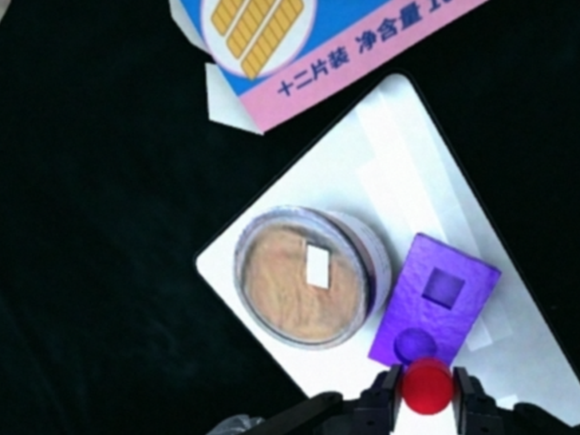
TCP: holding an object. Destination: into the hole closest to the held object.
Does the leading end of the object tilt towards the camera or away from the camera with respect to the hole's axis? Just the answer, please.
Away
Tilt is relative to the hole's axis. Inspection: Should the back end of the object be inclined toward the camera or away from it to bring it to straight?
The back end should be inclined 11° away from the camera.
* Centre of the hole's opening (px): [414, 348]
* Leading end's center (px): [427, 381]
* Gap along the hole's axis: 37 mm
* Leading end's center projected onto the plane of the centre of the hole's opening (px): [433, 353]
